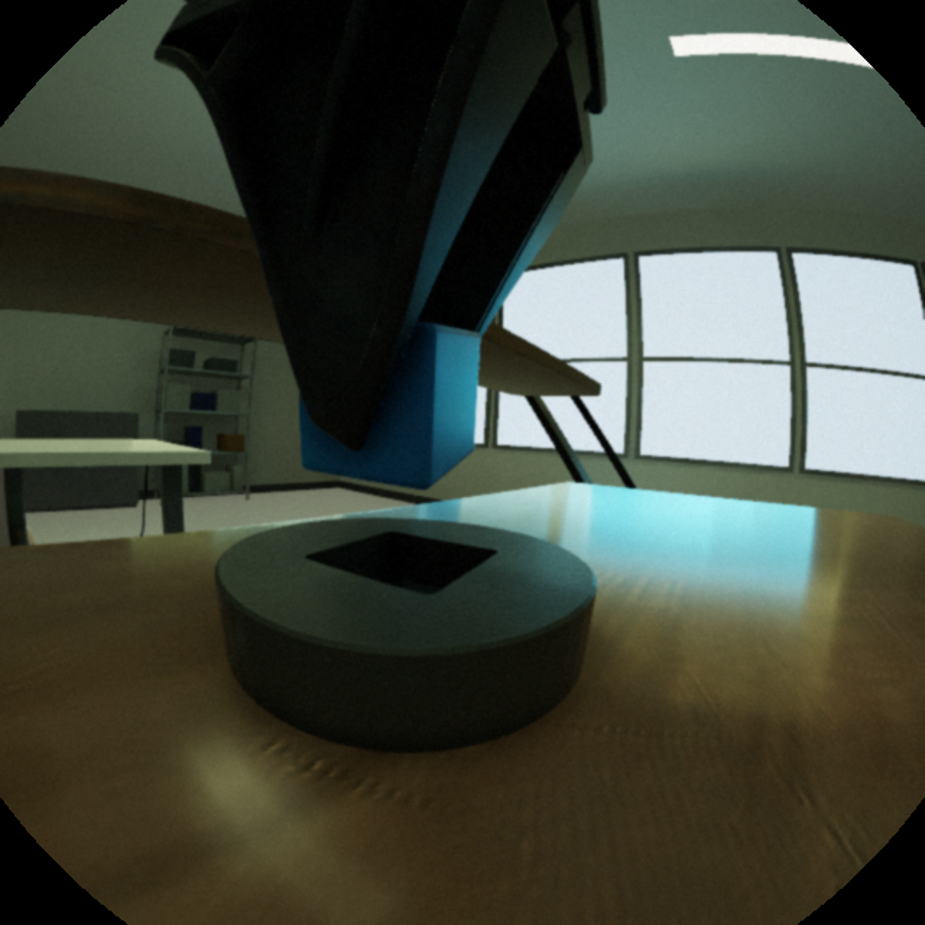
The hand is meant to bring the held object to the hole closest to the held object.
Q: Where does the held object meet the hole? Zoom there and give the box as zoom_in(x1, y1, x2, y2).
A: zoom_in(200, 280, 640, 720)
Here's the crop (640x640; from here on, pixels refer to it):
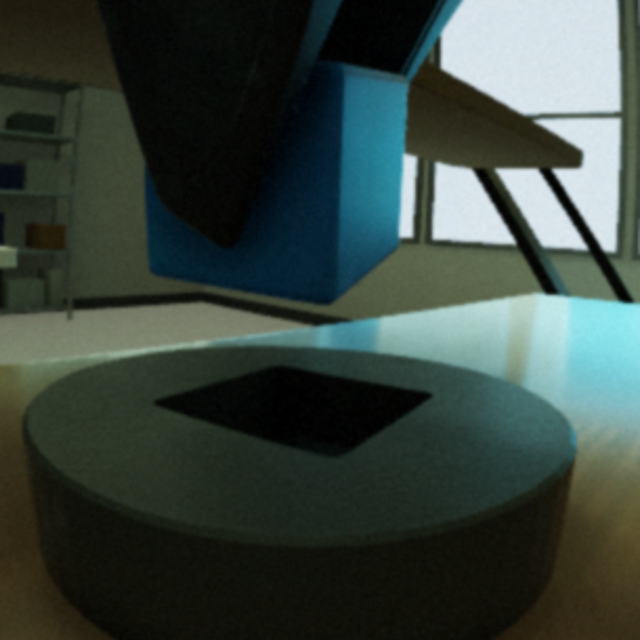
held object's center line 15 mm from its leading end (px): (282, 162)
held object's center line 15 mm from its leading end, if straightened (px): (287, 162)
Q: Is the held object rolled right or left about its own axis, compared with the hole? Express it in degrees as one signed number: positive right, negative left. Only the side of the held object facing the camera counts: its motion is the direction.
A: +8.5
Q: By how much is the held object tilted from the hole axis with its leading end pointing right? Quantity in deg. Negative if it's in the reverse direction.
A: +2.3
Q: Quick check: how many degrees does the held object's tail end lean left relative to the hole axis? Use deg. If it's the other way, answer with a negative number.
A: +2.3
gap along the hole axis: 22 mm
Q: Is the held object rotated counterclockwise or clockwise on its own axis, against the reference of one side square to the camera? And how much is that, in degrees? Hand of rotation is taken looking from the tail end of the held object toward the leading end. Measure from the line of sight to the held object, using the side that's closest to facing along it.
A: clockwise, 27.2°
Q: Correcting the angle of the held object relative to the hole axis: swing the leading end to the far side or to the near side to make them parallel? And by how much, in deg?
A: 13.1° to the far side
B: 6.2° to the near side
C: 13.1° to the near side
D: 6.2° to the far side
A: C
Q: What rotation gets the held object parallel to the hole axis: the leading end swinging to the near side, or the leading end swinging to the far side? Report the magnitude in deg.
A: near side, 13.1°
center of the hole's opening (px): (300, 400)
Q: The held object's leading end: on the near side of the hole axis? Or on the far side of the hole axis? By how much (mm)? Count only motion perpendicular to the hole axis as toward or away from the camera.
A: near side, 1 mm
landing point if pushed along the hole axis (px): (277, 402)
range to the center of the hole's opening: 9.1 cm
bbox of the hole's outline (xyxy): [147, 364, 436, 459]
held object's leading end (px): (281, 262)
